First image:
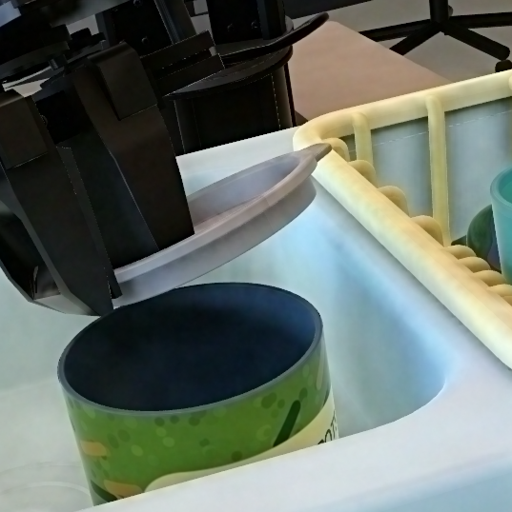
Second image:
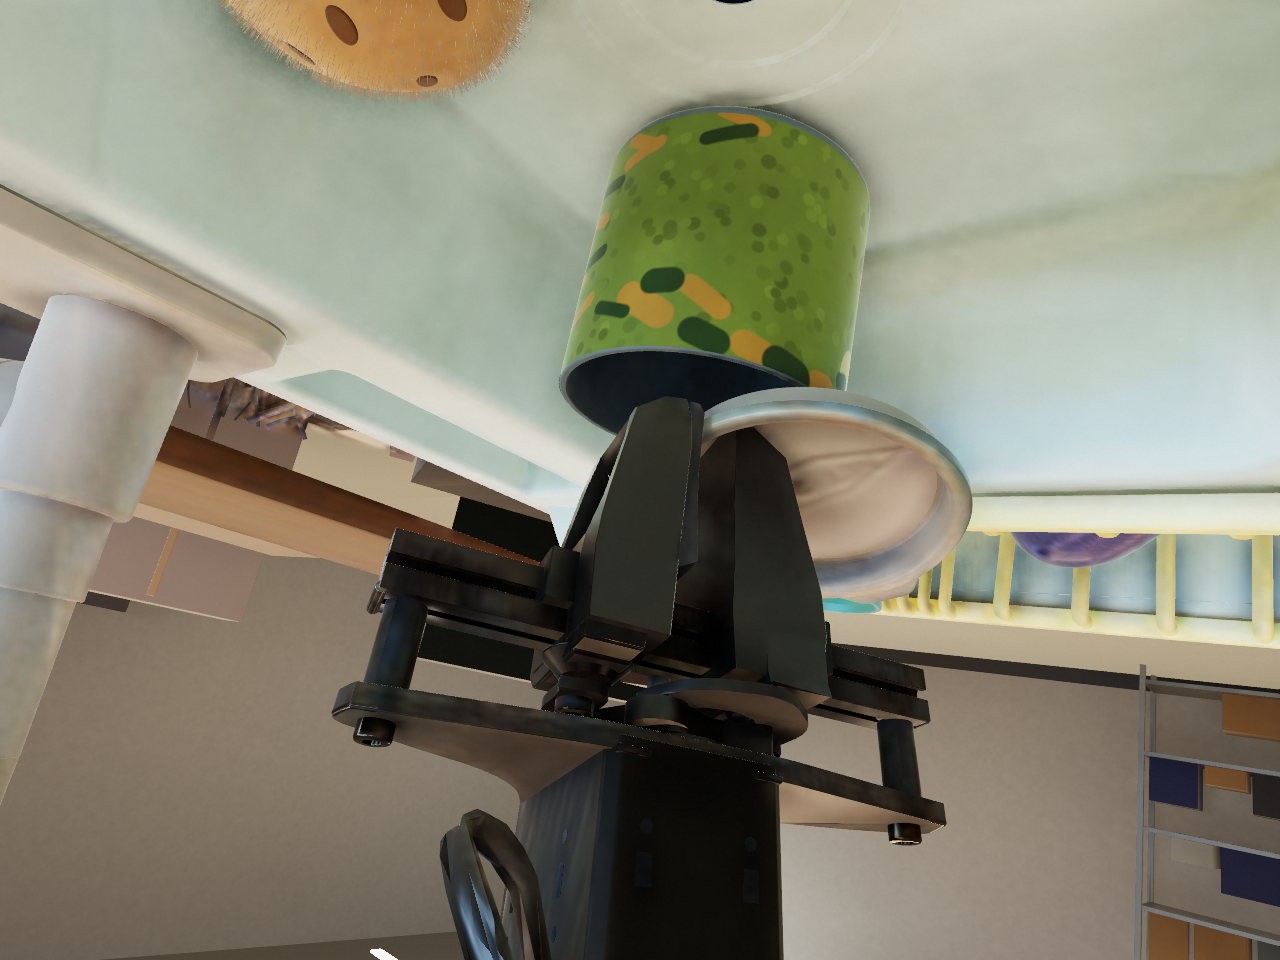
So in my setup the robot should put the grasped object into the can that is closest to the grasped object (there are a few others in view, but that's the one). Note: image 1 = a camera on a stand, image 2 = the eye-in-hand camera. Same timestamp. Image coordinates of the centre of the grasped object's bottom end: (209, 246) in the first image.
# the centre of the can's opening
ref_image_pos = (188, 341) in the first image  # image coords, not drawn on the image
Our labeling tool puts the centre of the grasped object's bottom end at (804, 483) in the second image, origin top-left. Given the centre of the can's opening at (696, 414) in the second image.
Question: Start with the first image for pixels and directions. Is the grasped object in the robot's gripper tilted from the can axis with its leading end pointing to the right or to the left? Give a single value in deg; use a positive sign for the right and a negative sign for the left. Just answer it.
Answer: 16.4
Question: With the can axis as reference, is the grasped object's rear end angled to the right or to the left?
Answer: Left
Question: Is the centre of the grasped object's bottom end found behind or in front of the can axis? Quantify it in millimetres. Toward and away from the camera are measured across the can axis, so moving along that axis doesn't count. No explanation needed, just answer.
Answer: Behind, 23.9 mm
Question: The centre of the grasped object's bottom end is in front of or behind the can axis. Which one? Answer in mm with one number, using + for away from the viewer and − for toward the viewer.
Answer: 23.9
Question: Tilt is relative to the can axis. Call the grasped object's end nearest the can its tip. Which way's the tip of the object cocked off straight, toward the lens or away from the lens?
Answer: Toward
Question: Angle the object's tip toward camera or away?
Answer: away
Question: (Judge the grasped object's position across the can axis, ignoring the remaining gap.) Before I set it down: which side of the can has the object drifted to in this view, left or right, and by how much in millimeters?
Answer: Right, 9.3 millimeters
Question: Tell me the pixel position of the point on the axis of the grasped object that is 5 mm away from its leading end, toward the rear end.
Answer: (199, 229)
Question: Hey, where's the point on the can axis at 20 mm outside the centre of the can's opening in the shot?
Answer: (172, 264)
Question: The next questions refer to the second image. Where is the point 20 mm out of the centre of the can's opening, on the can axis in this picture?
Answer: (680, 499)
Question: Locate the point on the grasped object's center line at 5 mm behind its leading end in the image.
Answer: (804, 502)
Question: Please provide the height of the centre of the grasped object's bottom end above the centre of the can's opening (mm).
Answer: 12.6 mm
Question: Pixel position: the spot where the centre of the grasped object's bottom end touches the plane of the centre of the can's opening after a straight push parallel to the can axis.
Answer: (812, 428)
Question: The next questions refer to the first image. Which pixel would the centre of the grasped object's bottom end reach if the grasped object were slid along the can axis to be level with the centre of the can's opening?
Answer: (217, 291)
